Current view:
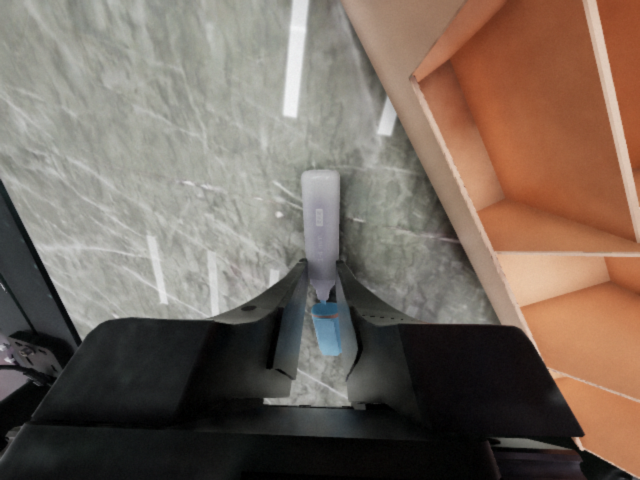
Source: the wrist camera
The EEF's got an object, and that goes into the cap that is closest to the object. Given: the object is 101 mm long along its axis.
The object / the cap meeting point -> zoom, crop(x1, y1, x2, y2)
crop(290, 230, 390, 330)
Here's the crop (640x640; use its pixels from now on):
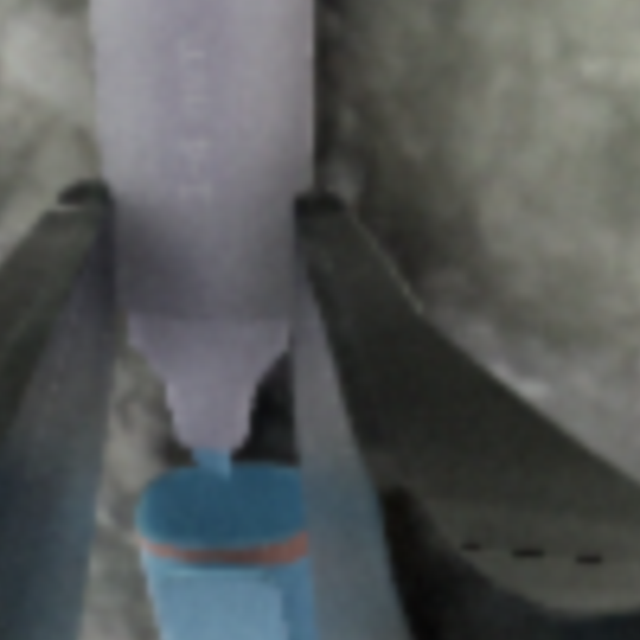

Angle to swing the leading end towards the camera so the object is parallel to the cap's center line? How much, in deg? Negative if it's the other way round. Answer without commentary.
+3

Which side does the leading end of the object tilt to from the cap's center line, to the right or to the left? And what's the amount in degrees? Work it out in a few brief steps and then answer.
Leading end at (219, 472)
50 mm back along its center line: (213, 114)
If it were straight, that would be at (150, 113)
The difference has a component of 61.1 px to the right
At about 9.11 px/mm, that's 61.1 / 9.11 = 6.7 mm
Its back end leans asin(6.7 / 50) = 8° that way, so its leading end points to the left
So: Left, 8°

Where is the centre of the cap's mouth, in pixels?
(225, 503)

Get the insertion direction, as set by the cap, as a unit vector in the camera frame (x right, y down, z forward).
[0.16, 0.91, 0.38]

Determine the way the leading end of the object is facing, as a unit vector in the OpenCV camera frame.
[0.02, 0.91, 0.41]

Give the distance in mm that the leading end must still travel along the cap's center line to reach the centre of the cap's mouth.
5.1 mm

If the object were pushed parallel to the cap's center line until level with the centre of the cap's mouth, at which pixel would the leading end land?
(225, 504)

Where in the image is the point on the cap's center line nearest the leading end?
(219, 471)
